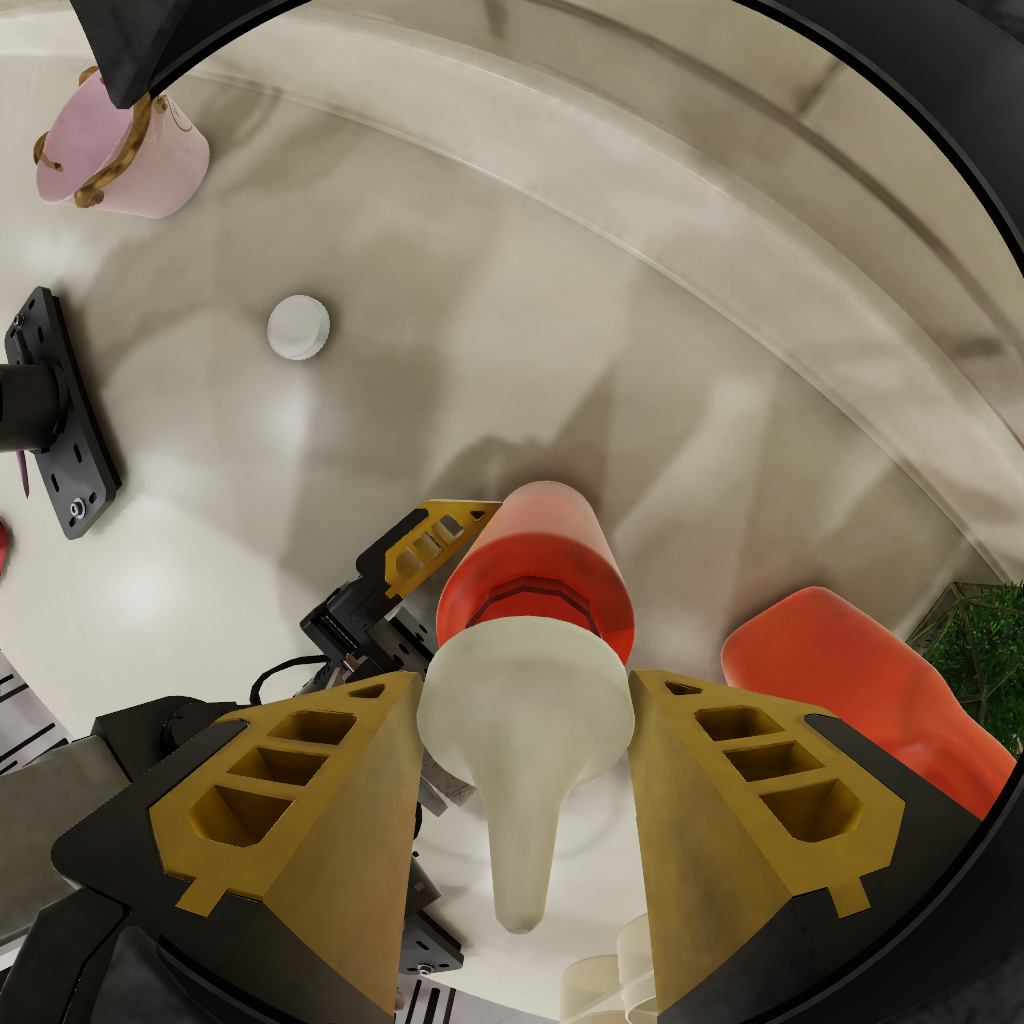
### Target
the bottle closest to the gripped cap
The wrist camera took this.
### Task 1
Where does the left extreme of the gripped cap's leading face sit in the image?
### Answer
(426, 682)
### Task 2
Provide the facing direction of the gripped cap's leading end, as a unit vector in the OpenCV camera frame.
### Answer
[0.04, -0.42, 0.91]
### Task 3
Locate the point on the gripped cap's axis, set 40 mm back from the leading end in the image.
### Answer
(520, 874)
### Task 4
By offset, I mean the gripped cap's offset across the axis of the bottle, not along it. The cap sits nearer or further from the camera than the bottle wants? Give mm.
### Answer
Nearer, 2 mm.
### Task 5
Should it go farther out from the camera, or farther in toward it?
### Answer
Farther out from the camera, 2 mm.
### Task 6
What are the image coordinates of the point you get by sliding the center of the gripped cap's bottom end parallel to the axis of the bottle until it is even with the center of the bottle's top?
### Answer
(532, 645)
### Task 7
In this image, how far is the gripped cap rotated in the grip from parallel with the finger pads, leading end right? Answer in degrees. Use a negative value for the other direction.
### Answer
1
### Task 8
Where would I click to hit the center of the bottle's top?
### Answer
(532, 652)
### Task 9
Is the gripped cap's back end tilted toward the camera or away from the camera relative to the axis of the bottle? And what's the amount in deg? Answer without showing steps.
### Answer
away, 15 degrees
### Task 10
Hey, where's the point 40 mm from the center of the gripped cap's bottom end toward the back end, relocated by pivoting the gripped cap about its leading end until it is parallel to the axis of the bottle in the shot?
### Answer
(506, 832)
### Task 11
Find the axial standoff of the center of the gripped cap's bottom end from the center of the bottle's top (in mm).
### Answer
23 mm
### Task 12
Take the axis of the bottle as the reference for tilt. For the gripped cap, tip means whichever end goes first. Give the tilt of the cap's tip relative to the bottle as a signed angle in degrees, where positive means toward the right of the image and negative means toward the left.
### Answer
-4°
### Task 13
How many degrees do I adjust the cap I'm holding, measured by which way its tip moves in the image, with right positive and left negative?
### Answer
4°
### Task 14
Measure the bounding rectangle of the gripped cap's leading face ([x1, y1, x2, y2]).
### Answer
[426, 612, 627, 753]
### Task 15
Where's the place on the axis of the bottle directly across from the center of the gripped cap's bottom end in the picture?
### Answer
(525, 700)
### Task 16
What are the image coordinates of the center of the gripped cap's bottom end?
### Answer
(526, 692)
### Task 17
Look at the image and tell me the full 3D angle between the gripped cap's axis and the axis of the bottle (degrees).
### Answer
16 degrees
